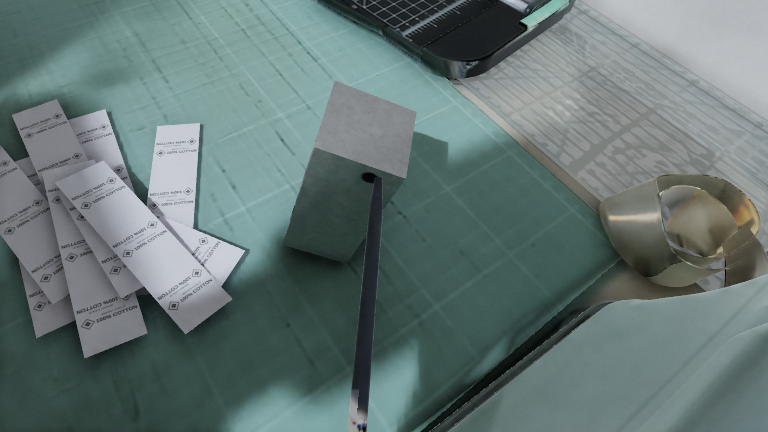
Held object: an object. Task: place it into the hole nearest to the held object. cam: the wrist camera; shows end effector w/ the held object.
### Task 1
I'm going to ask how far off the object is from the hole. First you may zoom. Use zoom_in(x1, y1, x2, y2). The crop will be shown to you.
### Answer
zoom_in(300, 150, 410, 260)
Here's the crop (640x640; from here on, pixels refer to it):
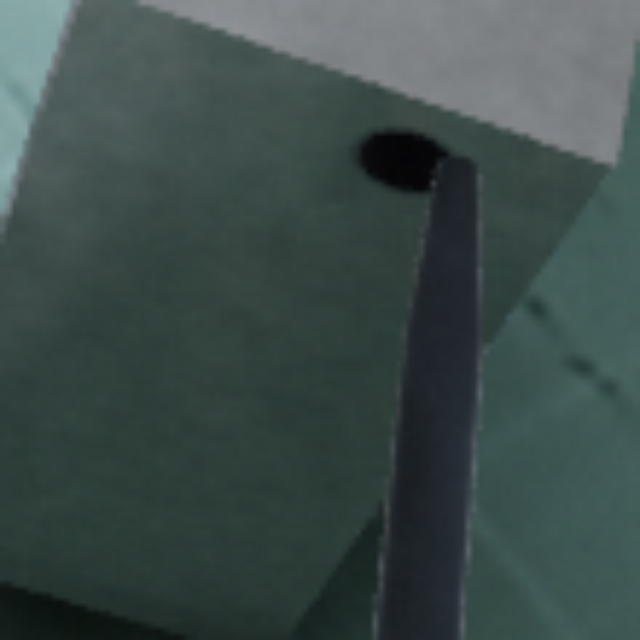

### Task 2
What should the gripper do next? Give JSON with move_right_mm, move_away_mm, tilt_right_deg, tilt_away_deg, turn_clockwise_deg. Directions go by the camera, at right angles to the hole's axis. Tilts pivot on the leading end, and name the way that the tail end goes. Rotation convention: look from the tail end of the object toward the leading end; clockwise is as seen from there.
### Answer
{"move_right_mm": -3.1, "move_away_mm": 3.8, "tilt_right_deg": -5, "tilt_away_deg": -1, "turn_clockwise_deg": 0}
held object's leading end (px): x=457, y=168
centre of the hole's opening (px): x=405, y=161
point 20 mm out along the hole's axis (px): x=345, y=439
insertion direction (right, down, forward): [0.15, -0.83, 0.54]
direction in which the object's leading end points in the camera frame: [0.06, -0.85, 0.52]
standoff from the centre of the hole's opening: 2.6 mm
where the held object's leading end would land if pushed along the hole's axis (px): x=464, y=134
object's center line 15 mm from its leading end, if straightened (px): x=414, y=379
